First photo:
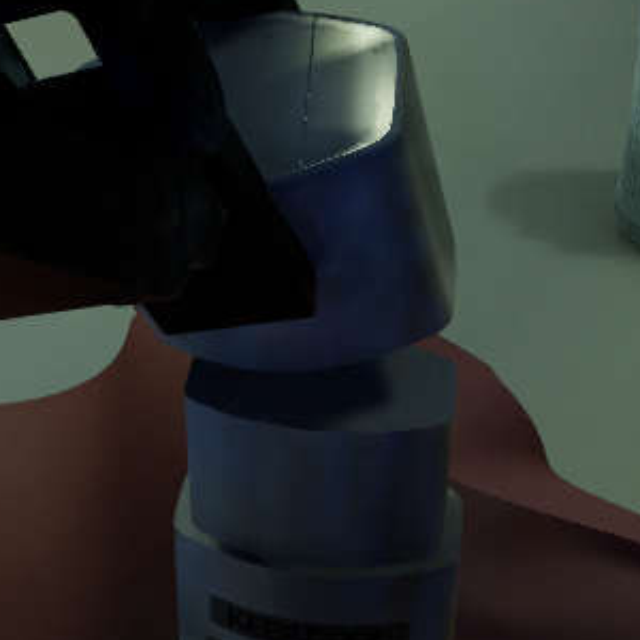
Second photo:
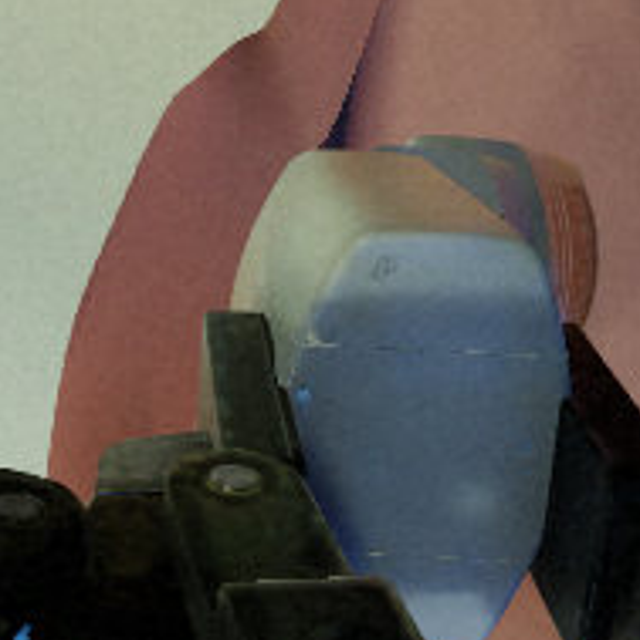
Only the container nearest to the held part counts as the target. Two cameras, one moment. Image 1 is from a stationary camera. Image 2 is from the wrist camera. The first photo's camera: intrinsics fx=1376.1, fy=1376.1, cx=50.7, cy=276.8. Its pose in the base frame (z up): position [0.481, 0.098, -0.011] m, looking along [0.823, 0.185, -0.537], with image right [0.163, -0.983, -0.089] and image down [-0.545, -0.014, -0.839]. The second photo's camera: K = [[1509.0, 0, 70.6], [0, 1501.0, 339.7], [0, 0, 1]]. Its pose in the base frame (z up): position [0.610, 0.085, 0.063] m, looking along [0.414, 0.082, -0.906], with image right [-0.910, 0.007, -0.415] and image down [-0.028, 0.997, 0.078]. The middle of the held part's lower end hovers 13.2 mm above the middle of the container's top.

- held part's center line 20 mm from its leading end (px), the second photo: [373, 377]
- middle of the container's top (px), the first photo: [319, 377]
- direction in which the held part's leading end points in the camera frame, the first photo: [0.37, 0.53, 0.76]
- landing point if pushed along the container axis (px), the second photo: [368, 319]
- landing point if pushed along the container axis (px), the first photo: [299, 356]
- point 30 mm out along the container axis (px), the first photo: [323, 207]
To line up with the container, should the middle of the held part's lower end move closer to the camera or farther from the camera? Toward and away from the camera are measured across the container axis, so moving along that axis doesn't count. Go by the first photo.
closer
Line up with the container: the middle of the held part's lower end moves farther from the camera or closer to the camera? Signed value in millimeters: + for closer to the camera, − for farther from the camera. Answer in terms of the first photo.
+5.3
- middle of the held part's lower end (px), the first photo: [300, 285]
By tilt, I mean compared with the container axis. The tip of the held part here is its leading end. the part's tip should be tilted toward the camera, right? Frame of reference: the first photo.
yes
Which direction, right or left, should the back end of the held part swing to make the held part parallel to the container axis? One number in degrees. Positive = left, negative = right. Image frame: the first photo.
-13
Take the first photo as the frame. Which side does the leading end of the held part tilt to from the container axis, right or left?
right
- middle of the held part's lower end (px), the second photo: [343, 326]
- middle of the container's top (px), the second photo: [407, 297]
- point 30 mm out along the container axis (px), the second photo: [352, 310]
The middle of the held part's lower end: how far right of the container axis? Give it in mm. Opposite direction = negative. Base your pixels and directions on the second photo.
-5.3
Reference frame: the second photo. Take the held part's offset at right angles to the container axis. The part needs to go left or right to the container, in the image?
Right
